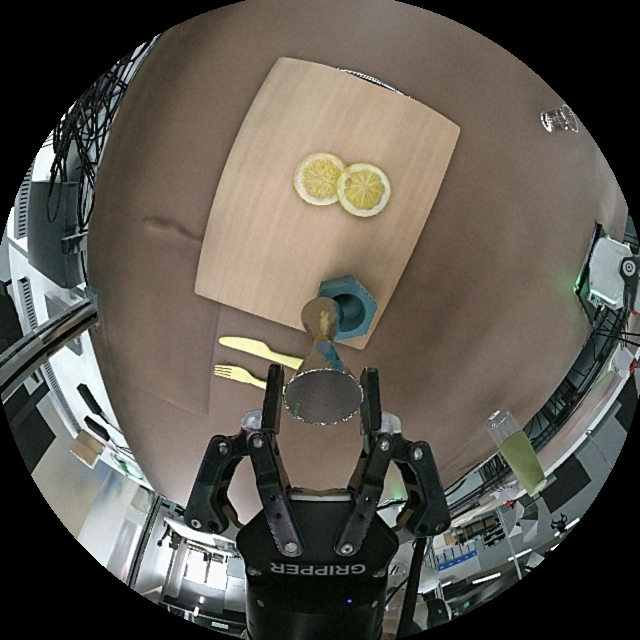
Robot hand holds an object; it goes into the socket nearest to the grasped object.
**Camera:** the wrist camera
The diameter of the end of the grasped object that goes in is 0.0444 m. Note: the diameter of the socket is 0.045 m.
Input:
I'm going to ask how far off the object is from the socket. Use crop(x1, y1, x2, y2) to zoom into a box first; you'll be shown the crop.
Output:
crop(250, 250, 440, 440)
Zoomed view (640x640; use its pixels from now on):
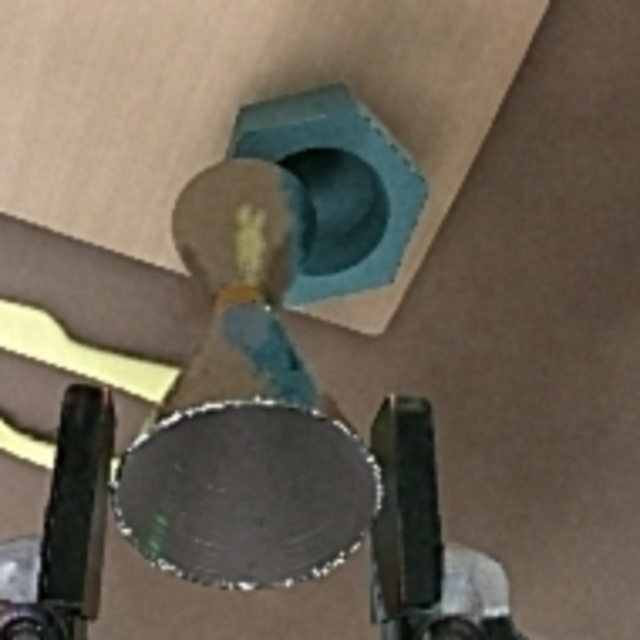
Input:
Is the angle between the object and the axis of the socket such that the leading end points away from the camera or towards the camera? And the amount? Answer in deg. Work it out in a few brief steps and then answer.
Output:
Leading end at (244, 227)
50 mm back along its center line: (245, 312)
If it were straight, that would be at (246, 312)
The difference has a component of 0.2 px towards the camera
At about 3.51 px/mm, that's 0.2 / 3.51 = 0.1 mm
Its tail end leans asin(0.1 / 50) = 0° that way
Answer: 0°
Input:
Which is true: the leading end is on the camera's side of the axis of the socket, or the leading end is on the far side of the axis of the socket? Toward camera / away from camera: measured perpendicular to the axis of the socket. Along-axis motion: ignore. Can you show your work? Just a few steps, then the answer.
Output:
Leading end at (244, 227), socket at (320, 213)
Gap along the axis ≈ 12.1 mm
Pushed straight in, it lands at (243, 211)
Its miss has a component of 13.4 px towards the camera
Scale that way ≈ 2.88 px/mm
Offset = 13.4 / 2.88 = 4.7 mm
Answer: camera's side
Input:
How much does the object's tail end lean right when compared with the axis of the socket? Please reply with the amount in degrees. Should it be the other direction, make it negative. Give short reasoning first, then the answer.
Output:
Leading end at (244, 227)
50 mm back along its center line: (245, 312)
If it were straight, that would be at (246, 312)
The difference has a component of 1.0 px left
At about 4.09 px/mm, that's 1.0 / 4.09 = 0.2 mm
Its tail end leans asin(0.2 / 50) = 0° that way
Answer: 0
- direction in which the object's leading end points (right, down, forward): [0.00, -0.43, 0.90]
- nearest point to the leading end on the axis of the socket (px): (324, 229)
